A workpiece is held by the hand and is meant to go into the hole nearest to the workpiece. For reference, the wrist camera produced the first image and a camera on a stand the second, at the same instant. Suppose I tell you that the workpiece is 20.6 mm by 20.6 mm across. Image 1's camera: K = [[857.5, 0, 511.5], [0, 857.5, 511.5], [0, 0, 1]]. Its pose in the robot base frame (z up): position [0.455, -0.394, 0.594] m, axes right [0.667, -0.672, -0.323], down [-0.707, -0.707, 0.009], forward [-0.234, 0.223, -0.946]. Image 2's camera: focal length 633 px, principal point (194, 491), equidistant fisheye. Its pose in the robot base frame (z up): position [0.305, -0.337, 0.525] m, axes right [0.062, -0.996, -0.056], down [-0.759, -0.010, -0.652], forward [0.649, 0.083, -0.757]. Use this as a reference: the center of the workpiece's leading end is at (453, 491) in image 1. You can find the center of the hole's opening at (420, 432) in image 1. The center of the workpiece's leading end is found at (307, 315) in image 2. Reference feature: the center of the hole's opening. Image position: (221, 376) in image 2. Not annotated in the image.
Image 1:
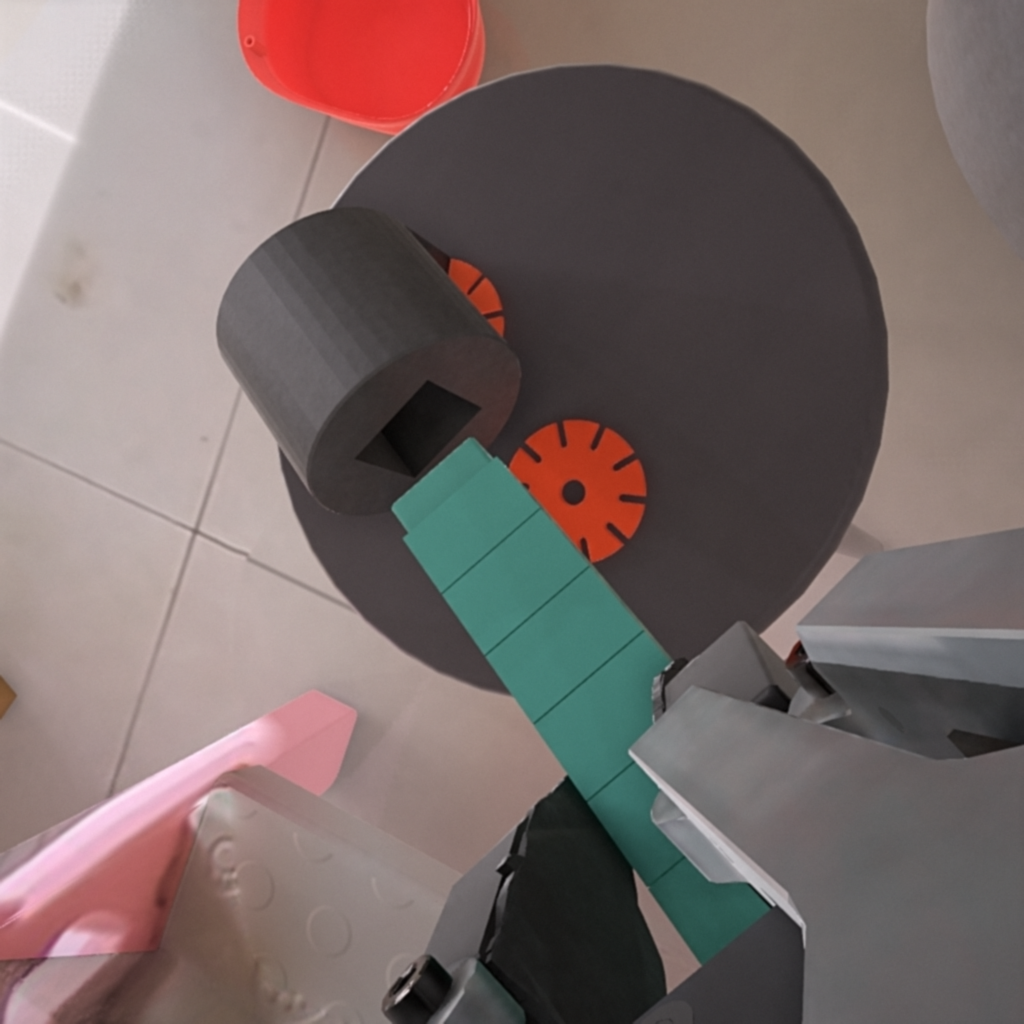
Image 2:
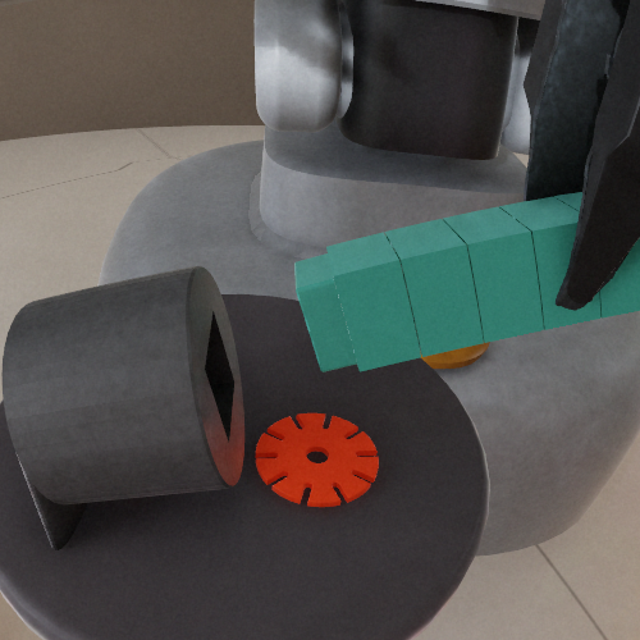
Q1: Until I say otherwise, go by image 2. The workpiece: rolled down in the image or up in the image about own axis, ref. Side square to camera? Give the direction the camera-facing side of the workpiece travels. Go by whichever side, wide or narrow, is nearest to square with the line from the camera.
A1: Down

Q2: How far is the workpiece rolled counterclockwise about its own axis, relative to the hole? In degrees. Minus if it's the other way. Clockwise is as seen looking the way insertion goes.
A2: -12

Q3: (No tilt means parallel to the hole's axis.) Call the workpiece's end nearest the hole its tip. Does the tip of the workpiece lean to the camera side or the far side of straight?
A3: It leans to the far side, by 2°.

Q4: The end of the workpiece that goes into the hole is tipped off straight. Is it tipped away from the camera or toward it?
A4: away

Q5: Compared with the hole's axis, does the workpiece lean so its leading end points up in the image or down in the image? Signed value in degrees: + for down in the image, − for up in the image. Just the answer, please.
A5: 7

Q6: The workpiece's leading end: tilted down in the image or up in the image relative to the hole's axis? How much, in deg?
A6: 7 degrees down

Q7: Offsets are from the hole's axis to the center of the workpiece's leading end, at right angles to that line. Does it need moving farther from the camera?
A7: Yes.

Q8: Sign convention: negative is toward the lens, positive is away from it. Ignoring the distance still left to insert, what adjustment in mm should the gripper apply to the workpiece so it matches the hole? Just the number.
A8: 5.3

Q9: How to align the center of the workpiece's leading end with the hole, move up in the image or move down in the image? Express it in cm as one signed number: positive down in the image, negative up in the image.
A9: 1.03

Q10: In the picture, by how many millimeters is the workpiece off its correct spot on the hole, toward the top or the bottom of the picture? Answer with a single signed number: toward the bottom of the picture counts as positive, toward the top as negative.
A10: -10.3 mm

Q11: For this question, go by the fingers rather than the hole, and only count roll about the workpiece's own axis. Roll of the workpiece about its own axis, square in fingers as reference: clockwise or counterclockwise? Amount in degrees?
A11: 7 degrees clockwise
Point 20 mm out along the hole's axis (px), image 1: (474, 503)
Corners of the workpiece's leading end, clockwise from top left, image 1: (388, 506), (470, 434), (511, 477), (437, 542)
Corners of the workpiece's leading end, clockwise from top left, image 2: (293, 261), (317, 336), (321, 374), (295, 290)
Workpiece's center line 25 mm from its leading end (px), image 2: (424, 286)
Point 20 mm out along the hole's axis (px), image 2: (311, 364)
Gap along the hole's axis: 2.10 cm
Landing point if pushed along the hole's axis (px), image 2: (209, 329)
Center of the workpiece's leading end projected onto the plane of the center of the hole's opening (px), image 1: (393, 412)

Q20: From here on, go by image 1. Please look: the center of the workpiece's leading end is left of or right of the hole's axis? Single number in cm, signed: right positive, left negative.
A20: -0.19

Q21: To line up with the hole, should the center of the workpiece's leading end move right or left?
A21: Right
